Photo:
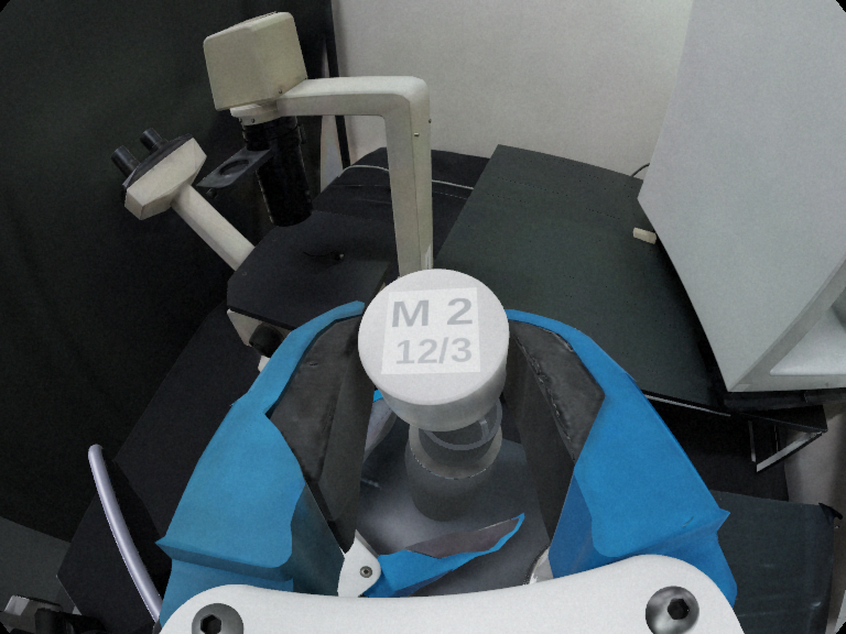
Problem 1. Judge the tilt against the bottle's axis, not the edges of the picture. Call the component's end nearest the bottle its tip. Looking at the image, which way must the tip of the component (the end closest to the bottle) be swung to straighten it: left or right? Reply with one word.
left
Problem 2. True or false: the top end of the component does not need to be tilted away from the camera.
False
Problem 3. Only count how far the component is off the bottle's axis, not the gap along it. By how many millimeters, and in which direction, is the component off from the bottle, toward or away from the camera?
3.3 mm toward the camera
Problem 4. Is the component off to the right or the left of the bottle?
It's off to the left.
